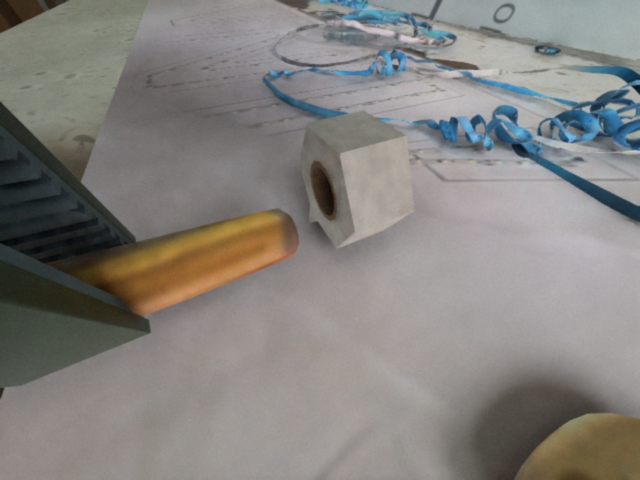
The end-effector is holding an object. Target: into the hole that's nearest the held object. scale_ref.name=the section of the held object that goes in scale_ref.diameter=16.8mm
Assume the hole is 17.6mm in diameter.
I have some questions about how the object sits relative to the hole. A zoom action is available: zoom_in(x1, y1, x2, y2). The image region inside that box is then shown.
zoom_in(0, 10, 350, 360)
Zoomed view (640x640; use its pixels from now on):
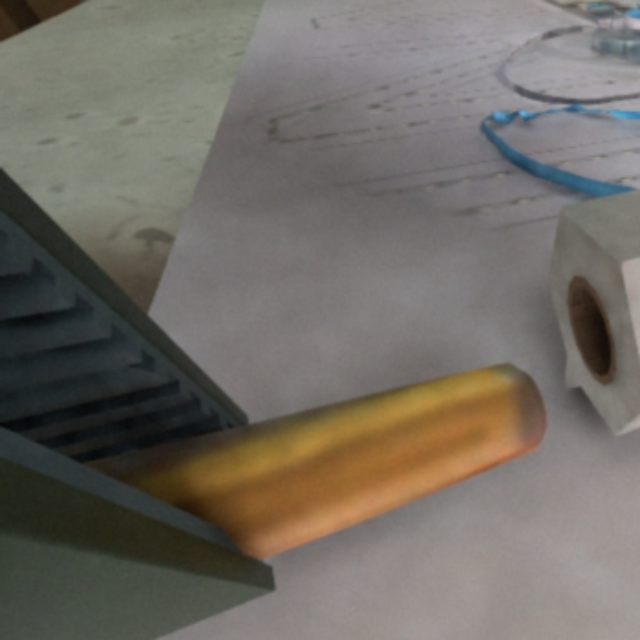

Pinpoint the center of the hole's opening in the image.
(589, 332)

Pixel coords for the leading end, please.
(535, 403)

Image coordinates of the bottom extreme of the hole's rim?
(603, 376)

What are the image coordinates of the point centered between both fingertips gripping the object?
(154, 525)

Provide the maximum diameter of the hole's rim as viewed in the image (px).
93 px

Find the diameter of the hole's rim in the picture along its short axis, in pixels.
31 px

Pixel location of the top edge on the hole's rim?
(575, 287)

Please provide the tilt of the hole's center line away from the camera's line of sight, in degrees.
70.2 degrees

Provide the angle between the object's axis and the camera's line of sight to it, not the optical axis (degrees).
74.3 degrees

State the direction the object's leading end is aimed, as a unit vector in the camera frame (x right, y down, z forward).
[0.89, -0.28, 0.37]

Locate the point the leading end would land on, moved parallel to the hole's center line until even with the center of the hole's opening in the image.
(612, 377)

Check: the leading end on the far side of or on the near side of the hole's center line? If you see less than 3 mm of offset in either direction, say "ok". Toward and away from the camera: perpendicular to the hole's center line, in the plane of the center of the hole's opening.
near side

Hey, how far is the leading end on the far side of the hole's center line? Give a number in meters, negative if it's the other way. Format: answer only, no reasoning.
-0.004

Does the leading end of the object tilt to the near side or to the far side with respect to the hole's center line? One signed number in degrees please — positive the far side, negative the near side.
5.8

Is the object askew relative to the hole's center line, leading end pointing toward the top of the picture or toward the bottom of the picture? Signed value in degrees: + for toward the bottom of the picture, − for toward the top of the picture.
3.6

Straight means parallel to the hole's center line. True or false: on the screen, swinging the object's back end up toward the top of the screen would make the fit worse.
True
